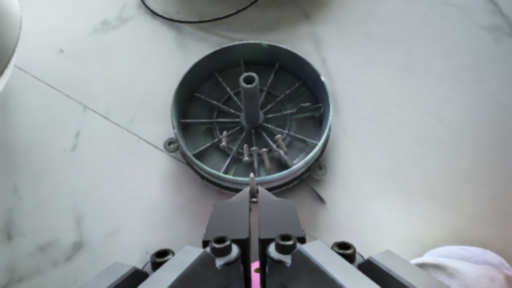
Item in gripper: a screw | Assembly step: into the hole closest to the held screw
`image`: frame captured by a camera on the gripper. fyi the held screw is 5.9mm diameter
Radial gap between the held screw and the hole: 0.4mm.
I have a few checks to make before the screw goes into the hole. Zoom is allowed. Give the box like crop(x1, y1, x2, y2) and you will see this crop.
crop(180, 128, 340, 288)
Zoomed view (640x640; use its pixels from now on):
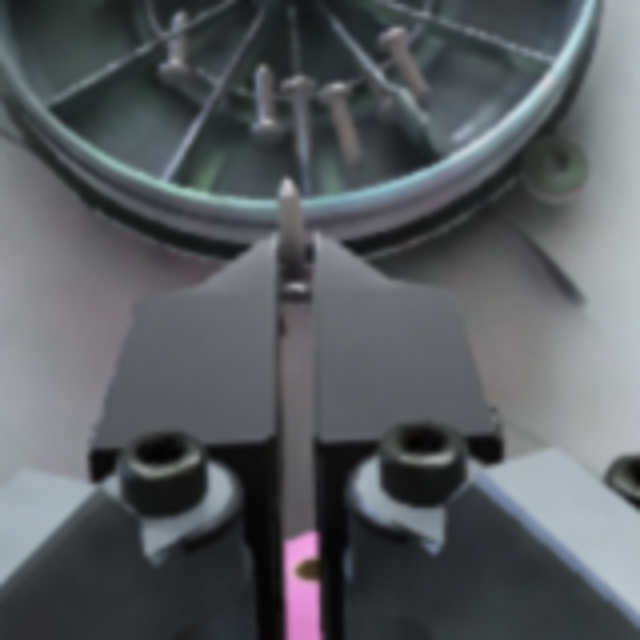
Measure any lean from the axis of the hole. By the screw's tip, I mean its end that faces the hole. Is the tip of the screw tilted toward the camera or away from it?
toward
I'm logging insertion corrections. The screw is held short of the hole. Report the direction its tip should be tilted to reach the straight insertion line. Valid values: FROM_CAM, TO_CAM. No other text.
FROM_CAM
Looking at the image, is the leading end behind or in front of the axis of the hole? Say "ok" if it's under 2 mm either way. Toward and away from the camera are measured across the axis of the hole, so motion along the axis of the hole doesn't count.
in front
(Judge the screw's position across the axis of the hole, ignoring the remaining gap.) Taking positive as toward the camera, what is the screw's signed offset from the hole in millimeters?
+6.2 mm
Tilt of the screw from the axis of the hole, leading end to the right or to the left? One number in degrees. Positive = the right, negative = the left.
0
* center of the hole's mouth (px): (322, 568)
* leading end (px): (297, 306)
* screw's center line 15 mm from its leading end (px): (287, 182)
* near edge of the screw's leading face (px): (297, 307)
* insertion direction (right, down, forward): [0.08, 1.00, 0.01]
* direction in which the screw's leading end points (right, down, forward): [0.09, 0.98, -0.19]
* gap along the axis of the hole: 34.5 mm
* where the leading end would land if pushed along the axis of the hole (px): (322, 592)
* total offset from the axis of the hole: 6.2 mm
